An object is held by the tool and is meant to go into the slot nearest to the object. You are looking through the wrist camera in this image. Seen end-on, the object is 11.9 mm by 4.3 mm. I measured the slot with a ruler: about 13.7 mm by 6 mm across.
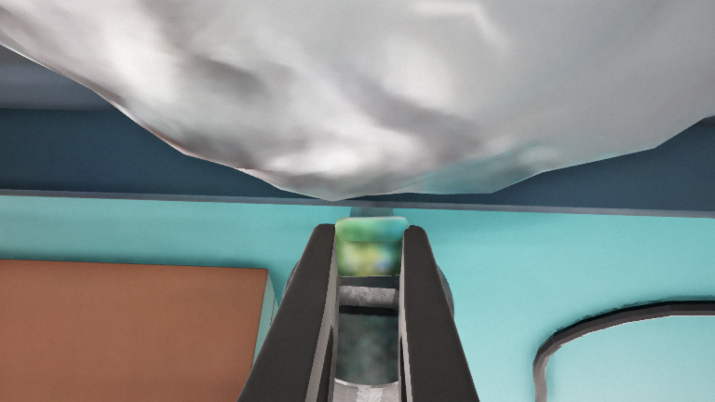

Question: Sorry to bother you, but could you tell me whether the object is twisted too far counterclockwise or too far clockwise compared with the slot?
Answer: Counterclockwise
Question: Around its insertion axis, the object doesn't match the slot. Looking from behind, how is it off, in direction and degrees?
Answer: Counter-clockwise by 5°
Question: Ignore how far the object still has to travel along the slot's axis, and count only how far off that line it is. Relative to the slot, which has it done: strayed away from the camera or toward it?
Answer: toward
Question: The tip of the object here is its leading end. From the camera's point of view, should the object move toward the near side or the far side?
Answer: Toward the far side.
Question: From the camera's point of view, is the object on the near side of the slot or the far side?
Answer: The near side.
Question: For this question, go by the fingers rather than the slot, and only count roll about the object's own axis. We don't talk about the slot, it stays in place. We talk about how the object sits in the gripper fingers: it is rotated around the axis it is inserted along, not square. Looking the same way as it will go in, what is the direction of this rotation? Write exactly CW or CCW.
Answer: CCW
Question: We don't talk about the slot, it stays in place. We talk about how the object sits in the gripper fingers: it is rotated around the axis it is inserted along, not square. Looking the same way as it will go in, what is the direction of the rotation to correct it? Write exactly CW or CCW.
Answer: CW
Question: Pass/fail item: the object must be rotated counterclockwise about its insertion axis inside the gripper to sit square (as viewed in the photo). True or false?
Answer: False
